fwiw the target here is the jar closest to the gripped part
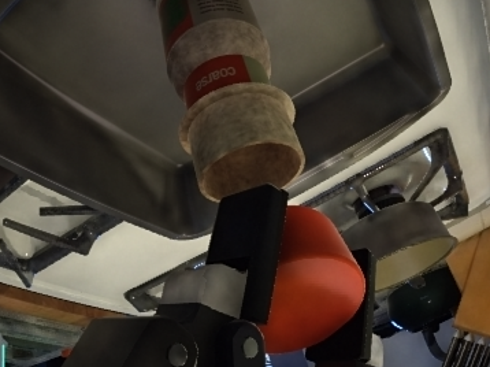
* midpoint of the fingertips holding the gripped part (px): (305, 224)
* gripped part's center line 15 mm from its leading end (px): (289, 292)
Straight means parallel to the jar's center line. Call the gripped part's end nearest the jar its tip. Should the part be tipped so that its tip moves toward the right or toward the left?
Its tip should move toward the right.
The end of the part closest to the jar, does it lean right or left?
It leans left.
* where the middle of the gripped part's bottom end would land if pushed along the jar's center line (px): (251, 179)
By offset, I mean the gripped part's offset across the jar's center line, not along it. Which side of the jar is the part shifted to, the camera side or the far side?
The far side, 2.2 mm.
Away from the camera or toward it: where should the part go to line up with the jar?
Toward it
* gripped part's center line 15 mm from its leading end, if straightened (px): (288, 302)
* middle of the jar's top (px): (252, 175)
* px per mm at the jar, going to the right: 2.9
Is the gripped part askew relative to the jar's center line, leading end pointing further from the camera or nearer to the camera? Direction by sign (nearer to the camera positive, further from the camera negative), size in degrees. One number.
-23.5
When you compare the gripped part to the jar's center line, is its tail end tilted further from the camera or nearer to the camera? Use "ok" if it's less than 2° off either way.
nearer
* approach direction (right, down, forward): [-0.29, -0.79, 0.55]
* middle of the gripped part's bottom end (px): (275, 259)
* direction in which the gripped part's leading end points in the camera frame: [-0.31, -0.48, 0.82]
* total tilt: 23.8°
